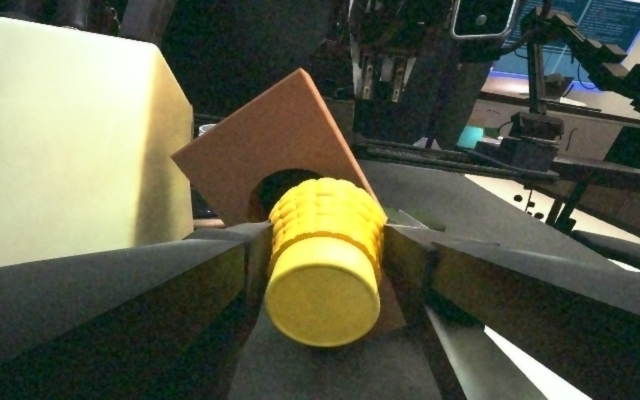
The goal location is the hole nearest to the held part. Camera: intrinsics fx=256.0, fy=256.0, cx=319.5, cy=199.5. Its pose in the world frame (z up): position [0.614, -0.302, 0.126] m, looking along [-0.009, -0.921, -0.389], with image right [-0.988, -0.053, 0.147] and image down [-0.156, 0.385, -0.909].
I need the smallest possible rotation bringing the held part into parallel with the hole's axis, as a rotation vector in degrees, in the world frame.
[1, 0, 1]

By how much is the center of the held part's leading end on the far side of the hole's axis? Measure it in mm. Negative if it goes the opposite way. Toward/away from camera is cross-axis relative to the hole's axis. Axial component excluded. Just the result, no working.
-4.8

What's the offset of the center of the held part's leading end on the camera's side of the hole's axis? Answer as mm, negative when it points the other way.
4.8

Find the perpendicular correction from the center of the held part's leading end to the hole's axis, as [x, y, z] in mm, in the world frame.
[11.8, 0.2, -4.8]

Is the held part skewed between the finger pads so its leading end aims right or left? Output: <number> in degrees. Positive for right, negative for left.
4

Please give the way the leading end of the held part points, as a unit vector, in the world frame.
[0.00, -1.00, 0.02]

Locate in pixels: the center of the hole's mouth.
(297, 217)

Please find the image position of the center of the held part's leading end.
(326, 227)

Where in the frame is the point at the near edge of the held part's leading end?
(336, 176)

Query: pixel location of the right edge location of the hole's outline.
(346, 224)

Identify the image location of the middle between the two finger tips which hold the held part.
(325, 230)

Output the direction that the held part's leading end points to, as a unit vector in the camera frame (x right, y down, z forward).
[0.06, -0.40, 0.91]

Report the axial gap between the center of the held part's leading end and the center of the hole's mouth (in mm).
13.9

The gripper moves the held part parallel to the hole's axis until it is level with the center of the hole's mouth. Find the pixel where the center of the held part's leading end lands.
(327, 211)

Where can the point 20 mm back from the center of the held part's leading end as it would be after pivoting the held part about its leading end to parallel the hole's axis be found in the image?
(325, 262)

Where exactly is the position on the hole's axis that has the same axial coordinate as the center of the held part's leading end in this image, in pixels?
(292, 234)
